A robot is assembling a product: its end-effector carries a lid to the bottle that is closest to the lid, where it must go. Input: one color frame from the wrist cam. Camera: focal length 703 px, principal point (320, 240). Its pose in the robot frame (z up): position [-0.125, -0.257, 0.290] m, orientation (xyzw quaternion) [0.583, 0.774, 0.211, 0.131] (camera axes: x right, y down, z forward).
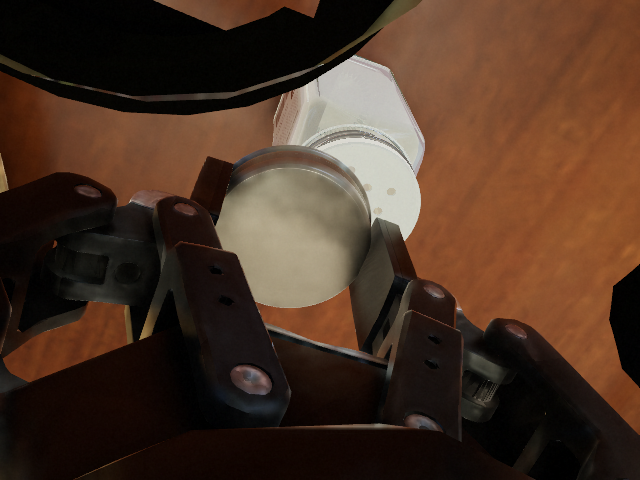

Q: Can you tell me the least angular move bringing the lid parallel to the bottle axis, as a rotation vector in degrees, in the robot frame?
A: [-1, 0, 0]
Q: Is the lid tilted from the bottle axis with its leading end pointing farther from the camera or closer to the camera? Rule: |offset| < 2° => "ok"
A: ok
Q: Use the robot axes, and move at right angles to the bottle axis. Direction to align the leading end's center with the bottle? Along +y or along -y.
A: +y
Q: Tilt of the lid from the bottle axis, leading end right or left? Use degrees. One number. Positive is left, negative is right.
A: -1
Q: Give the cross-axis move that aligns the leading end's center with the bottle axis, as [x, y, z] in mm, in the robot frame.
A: [-3.0, 18.8, 0.0]
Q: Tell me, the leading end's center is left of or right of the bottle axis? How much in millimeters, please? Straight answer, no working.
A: left, 18.6 mm
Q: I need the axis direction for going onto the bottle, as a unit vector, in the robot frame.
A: [0.00, 0.00, -1.00]
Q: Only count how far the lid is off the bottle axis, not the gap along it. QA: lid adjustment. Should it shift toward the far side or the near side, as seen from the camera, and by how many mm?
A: Far side, 4.3 mm
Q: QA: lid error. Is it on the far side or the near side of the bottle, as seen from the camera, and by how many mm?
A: Near side, 4.3 mm
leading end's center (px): (289, 220)
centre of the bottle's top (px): (354, 207)
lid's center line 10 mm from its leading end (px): (289, 237)
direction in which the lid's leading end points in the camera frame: [-0.02, -0.47, 0.88]
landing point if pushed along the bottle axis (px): (289, 200)
